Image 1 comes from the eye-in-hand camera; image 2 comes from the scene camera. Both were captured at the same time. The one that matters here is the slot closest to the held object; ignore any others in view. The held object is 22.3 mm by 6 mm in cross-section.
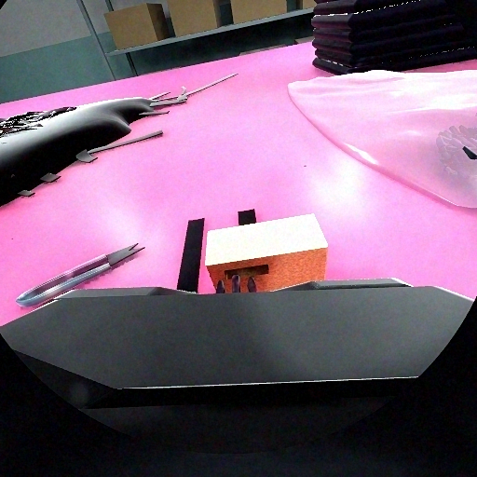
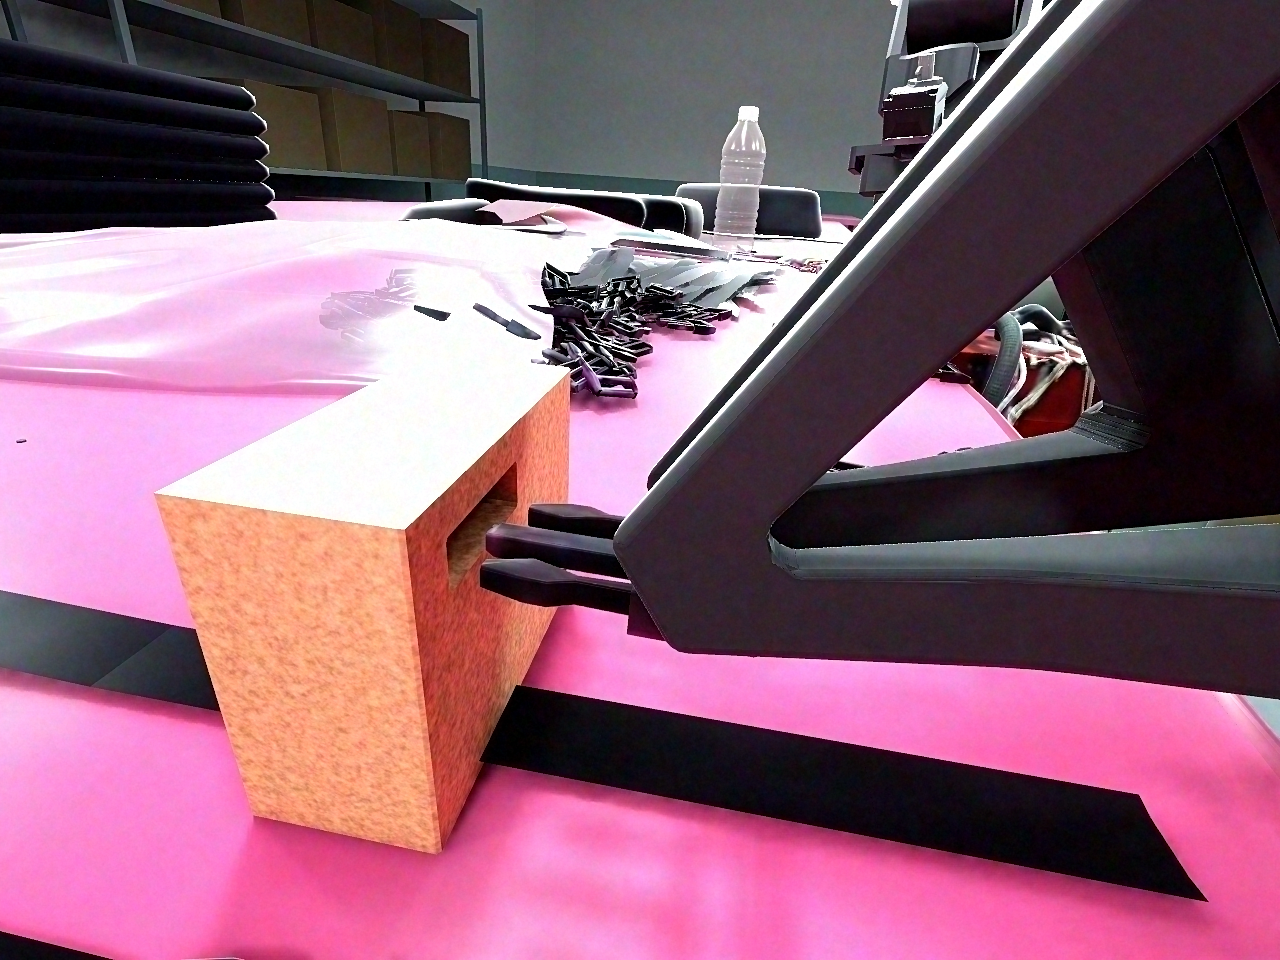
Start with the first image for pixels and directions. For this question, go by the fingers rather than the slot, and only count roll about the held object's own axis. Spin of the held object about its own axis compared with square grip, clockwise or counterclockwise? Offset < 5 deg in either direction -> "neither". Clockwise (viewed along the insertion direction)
Counterclockwise

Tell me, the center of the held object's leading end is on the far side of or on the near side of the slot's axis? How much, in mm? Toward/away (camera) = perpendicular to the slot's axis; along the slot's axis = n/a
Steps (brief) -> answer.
The first image: leading end at x=235, y=276, slot at x=246, y=272
The second image: leading end at x=490, y=538, slot at x=487, y=520
Let g be the gap along the axis, d the offset away from the first image's camera, and s the offset to the right in the first image
s ≈ -6.1 mm
In the first image it looks 1.9 mm out along the axis: 0.76 g + 0.65 d + 0.02 s = 1.9
In the second image it looks 2.2 mm across the axis (down is positive): 0.91 d - 0.41 s = 2.2
Solving: g = 2.9 mm, d = -0.3 mm
Final answer: 0.3 mm to the near side

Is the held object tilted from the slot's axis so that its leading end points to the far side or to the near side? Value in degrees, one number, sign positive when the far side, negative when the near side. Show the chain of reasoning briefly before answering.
If it were straight, the held object would be seen about 50° from end-on
It's seen about 51° from end-on
Its rear end leans 51 - 50 = 1° to the far side, so its leading end points to the near side
Final answer: -1

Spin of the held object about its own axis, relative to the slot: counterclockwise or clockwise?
Clockwise

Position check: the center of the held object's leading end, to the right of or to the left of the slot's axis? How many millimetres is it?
6.1 mm left

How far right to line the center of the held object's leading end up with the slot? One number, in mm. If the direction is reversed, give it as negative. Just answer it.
6.1
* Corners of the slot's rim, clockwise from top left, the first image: x=223, y=270, x=268, y=264, x=269, y=273, x=226, y=279
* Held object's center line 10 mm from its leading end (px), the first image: x=236, y=291
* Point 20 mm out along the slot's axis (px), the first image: x=249, y=303
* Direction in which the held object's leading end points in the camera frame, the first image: [-0.04, -0.68, 0.74]
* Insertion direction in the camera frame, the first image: [-0.04, -0.66, 0.75]
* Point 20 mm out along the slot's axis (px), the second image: x=628, y=540
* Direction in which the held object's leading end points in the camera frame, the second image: [-0.98, -0.15, 0.12]
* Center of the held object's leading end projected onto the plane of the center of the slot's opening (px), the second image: x=468, y=534
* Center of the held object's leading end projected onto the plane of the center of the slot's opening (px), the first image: x=235, y=272

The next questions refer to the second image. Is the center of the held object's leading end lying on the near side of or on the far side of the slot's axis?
Near side

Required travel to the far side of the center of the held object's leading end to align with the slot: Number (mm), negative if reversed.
5.7

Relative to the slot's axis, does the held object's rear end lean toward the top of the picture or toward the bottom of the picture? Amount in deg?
1 deg down

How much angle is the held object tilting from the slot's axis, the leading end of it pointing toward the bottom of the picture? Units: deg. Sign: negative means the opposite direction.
-1
